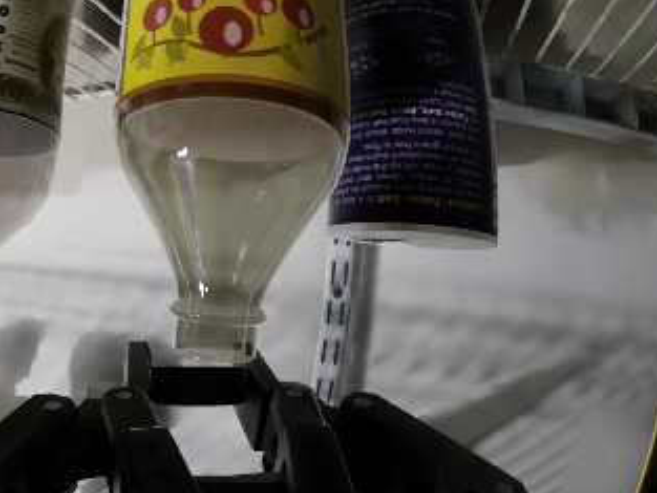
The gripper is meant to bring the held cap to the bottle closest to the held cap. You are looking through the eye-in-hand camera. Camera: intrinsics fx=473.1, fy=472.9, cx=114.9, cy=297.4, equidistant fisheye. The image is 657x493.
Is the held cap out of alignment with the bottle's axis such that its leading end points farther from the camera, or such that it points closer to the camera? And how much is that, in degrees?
13° farther
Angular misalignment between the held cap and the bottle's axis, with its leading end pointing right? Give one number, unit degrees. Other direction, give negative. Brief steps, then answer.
Leading end at [198, 367]
10 mm back along its center line: [198, 398]
If it were straight, that would be at [195, 397]
The difference has a component of 3.6 px right
At about 3.13 px/mm, that's 3.6 / 3.13 = 1.2 mm
Its tail end leans asin(1.2 / 10) = 7° that way, so its leading end points left
So: -7
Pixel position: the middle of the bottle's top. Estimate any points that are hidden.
[213, 355]
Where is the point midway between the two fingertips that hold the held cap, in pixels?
[189, 365]
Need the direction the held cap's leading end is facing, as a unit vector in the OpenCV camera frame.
[0.02, -0.99, 0.17]
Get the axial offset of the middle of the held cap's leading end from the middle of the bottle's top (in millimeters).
6.2
